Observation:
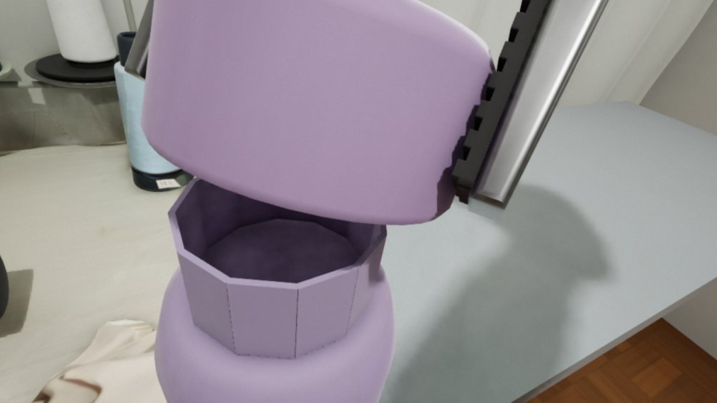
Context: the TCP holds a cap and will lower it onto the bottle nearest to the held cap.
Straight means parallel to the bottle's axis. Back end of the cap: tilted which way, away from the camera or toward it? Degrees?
Away from the camera, 17°
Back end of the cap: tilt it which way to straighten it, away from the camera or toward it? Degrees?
Toward the camera, 17°
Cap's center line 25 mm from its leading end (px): (343, 26)
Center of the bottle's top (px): (285, 206)
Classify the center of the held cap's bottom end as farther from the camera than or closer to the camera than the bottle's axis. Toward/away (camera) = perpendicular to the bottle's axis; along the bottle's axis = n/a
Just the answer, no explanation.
Closer
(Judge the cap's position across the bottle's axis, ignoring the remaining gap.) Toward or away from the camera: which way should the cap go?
Away from the camera
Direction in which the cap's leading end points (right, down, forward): [-0.28, 0.92, 0.28]
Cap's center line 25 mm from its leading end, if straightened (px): (316, 21)
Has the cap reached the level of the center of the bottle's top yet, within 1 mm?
No
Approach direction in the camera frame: [-0.13, 0.80, 0.58]
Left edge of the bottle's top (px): (171, 203)
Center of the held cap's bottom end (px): (308, 162)
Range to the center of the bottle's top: 8.6 cm
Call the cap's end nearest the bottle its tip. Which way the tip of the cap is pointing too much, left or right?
It points too much to the left.
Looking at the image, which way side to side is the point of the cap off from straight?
Left
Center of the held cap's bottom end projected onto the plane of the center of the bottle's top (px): (304, 228)
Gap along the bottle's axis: 17.0 mm
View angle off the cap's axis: 77°
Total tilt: 20°
